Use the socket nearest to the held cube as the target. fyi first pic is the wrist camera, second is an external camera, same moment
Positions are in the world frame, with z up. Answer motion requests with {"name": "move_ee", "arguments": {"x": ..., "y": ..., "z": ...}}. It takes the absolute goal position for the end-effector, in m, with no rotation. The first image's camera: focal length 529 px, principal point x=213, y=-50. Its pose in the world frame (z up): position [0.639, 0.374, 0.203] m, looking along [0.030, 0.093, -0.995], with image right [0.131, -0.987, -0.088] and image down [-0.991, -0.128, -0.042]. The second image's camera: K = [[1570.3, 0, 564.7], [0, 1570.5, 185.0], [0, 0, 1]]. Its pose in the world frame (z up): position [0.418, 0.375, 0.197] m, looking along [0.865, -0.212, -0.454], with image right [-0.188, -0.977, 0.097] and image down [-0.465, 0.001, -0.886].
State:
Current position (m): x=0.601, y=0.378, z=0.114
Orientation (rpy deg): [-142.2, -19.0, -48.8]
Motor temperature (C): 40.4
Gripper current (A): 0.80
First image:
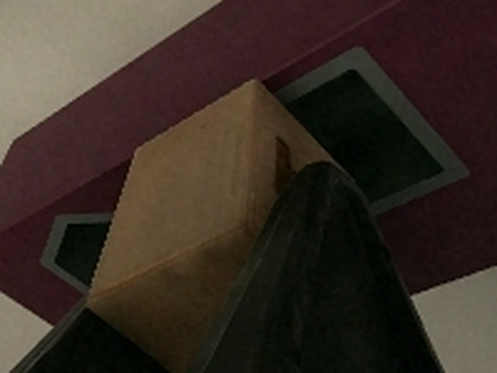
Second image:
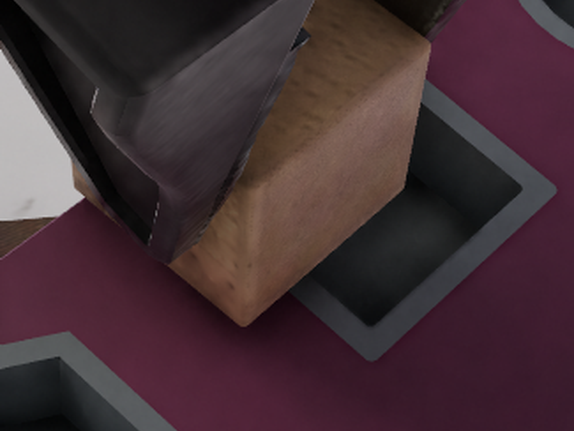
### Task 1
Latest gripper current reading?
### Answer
0.80 A
